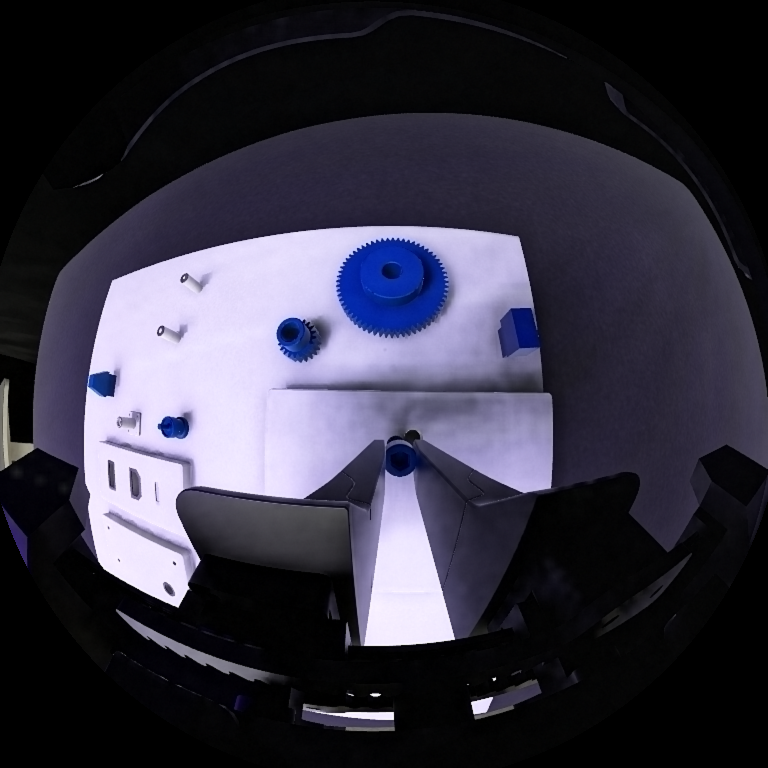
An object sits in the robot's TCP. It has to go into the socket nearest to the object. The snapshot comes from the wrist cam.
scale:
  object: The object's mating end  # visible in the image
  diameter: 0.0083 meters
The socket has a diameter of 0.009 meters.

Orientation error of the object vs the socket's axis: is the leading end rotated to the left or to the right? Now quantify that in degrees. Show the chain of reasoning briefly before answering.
Leading end at (395, 444)
20 mm back along its center line: (398, 455)
If it were straight, that would be at (395, 446)
The difference has a component of 2.8 px to the right
At about 2.55 px/mm, that's 2.8 / 2.55 = 1.1 mm
Its tail end leans asin(1.1 / 20) = 3° that way, so its leading end points to the left
=> 3 degrees left
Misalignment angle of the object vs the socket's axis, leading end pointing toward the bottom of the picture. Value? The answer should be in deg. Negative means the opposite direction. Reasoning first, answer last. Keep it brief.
Leading end at (395, 444)
20 mm back along its center line: (398, 455)
If it were straight, that would be at (395, 446)
The difference has a component of 8.1 px toward the bottom of the picture
At about 2.52 px/mm, that's 8.1 / 2.52 = 3.2 mm
Its tail end leans asin(3.2 / 20) = 9° that way, so its leading end points toward the top of the picture
=> -9
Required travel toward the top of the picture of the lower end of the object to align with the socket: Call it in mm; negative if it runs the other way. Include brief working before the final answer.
Leading end at (395, 444), socket at (413, 439)
Gap along the axis ≈ 1.7 mm
Pushed straight in, it lands at (395, 443)
Its miss has a component of 4.7 px toward the bottom of the picture
Scale that way ≈ 2.11 px/mm
Offset = 4.7 / 2.11 = 2.2 mm
=> +2.2
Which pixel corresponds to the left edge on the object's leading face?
(386, 444)
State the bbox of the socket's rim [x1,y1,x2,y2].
[403, 429, 422, 448]
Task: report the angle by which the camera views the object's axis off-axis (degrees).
13
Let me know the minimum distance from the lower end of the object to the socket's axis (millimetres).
8.6
